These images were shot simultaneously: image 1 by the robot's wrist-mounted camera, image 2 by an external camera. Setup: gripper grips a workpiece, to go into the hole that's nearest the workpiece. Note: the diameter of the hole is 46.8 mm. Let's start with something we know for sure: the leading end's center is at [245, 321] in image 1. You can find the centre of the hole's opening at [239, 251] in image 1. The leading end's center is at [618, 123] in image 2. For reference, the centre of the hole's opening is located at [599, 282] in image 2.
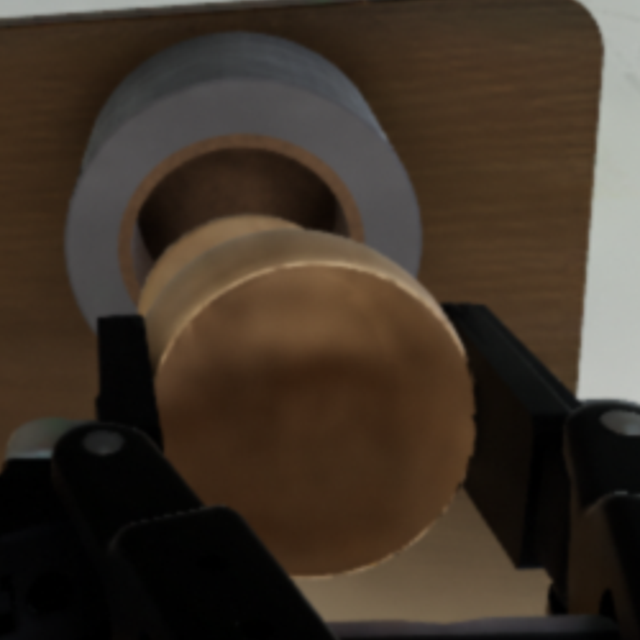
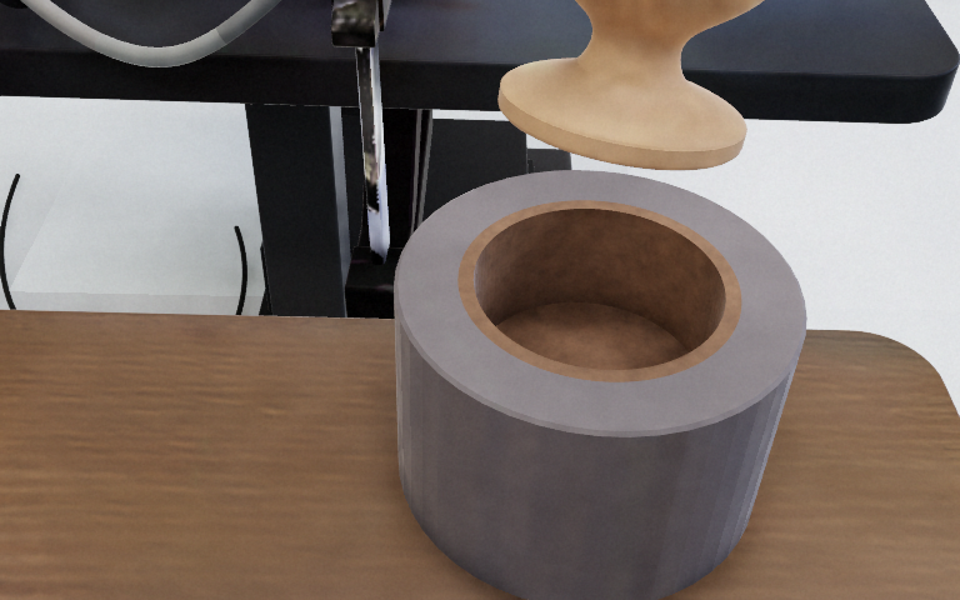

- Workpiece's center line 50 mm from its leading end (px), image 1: [300, 405]
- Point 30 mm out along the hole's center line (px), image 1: [245, 310]
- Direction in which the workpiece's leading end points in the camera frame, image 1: [0.01, -0.15, 0.99]
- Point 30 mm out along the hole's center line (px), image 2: [617, 145]
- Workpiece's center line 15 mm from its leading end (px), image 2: [638, 34]
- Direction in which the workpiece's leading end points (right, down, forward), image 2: [-0.15, 0.87, 0.48]
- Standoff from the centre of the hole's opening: 34 mm
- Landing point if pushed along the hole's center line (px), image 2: [597, 282]
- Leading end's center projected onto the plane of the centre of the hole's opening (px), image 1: [238, 251]
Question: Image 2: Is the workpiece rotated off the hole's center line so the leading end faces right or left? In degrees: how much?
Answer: Left, 4.7 degrees
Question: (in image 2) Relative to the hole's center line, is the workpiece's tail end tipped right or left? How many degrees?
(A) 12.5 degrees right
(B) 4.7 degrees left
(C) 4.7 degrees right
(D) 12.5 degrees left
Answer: C
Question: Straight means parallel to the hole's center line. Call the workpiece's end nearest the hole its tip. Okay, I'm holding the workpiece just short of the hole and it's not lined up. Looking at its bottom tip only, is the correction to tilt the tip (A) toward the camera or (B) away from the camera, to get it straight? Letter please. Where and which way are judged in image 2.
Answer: B
